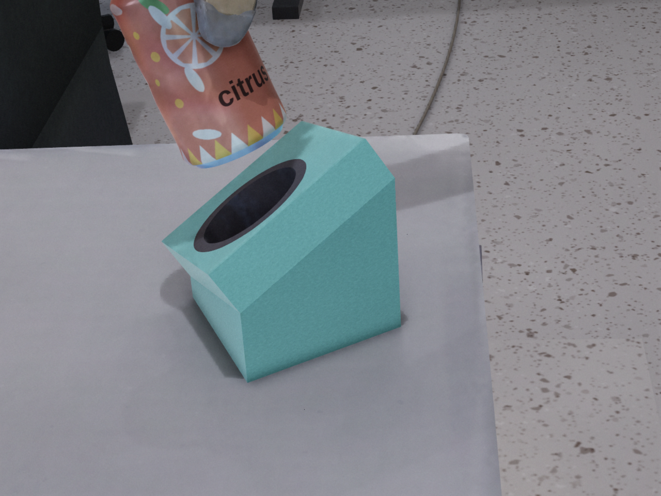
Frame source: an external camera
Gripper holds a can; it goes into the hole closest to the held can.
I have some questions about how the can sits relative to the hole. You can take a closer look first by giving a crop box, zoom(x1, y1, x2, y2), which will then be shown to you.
zoom(70, 0, 410, 340)
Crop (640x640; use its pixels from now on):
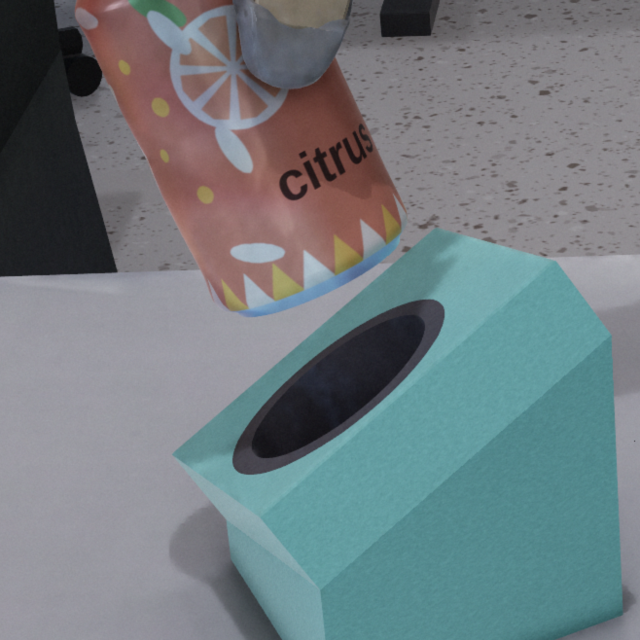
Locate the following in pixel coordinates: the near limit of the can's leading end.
(334, 294)
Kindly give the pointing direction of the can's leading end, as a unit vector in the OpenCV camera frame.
[0.40, 0.86, 0.31]
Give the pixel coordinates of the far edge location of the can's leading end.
(306, 263)
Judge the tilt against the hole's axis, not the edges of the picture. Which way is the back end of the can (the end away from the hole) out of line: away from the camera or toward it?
Away from the camera
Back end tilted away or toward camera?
away
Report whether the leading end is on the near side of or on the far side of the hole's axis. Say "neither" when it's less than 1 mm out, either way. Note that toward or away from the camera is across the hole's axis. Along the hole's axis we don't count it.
far side
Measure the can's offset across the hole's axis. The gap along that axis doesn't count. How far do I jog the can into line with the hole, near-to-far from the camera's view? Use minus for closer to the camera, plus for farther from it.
-6.9 mm
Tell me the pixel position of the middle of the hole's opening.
(337, 385)
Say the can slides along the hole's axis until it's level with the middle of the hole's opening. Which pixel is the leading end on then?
(375, 347)
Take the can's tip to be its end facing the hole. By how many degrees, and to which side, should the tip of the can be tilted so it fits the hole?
13° to the right
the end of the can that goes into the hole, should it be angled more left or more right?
right
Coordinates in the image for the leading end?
(320, 278)
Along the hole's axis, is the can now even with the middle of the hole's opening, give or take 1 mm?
no
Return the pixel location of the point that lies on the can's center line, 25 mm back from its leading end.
(287, 207)
